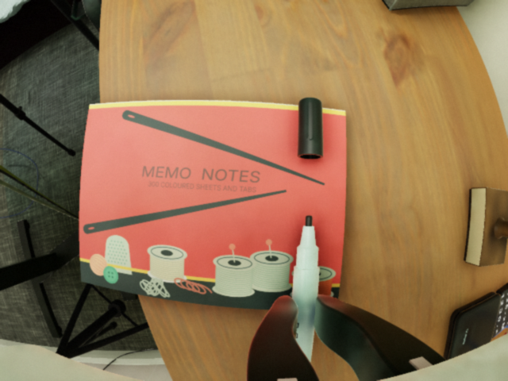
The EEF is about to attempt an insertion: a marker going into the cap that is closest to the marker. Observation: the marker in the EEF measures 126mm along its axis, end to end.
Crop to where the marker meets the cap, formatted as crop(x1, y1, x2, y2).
crop(210, 120, 370, 280)
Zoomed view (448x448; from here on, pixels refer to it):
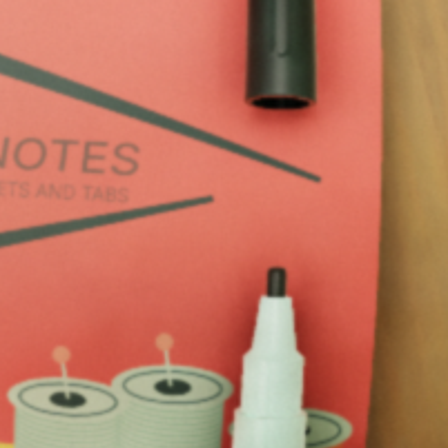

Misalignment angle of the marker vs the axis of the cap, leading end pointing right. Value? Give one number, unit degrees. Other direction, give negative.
-1.1

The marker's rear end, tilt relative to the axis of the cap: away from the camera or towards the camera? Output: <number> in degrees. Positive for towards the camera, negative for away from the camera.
0.4

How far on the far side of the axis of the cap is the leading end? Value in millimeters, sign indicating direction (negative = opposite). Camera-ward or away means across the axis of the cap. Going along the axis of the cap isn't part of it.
-2

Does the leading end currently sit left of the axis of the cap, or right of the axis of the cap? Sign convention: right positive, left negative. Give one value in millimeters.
0

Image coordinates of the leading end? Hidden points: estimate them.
[277, 266]

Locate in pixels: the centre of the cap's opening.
[280, 103]

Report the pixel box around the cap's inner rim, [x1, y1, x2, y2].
[250, 96, 310, 109]

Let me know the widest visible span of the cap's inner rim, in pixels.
59 px

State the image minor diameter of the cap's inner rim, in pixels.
13 px

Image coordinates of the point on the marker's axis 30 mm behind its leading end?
[270, 415]

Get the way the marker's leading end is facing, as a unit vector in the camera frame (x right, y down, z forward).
[0.04, -1.00, 0.08]

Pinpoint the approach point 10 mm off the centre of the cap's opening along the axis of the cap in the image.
[279, 151]

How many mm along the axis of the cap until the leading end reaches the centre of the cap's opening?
33 mm

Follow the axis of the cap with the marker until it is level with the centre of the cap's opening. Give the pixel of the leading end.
[282, 101]

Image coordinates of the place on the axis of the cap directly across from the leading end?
[275, 266]

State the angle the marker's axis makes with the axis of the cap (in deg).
1.2°
